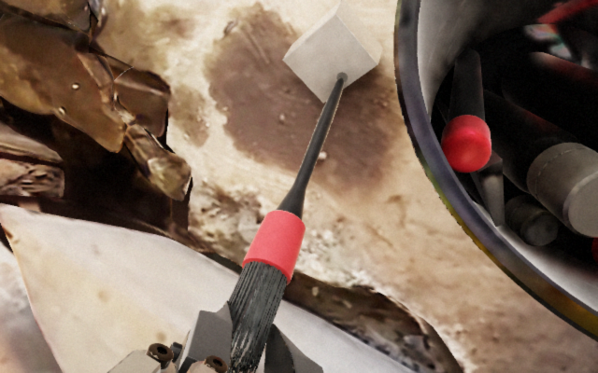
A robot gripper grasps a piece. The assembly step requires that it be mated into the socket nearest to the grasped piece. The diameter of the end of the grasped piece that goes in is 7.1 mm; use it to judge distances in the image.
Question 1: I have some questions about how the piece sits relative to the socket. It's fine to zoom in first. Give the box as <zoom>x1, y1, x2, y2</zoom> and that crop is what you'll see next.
<zoom>290, 40, 390, 140</zoom>
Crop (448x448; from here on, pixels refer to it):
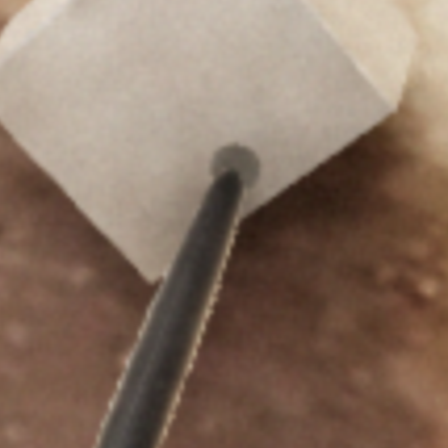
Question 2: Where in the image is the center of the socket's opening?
(235, 168)
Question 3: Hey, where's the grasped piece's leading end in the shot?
(231, 178)
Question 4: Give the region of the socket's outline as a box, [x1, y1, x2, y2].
[209, 143, 261, 191]
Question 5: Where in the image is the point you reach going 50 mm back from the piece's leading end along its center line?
(149, 389)
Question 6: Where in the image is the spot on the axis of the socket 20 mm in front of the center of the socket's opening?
(208, 237)
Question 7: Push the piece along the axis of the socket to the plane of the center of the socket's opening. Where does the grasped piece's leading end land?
(231, 178)
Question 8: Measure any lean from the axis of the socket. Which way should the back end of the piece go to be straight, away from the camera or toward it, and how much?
Toward the camera, 4 degrees.
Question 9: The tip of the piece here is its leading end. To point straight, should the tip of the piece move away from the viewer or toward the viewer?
away
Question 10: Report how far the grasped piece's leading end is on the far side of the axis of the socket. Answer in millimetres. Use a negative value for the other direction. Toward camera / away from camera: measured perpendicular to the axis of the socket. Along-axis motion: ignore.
1.7
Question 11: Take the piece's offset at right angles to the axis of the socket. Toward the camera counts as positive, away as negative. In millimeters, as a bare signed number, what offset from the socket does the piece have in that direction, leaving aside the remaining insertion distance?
-1.7
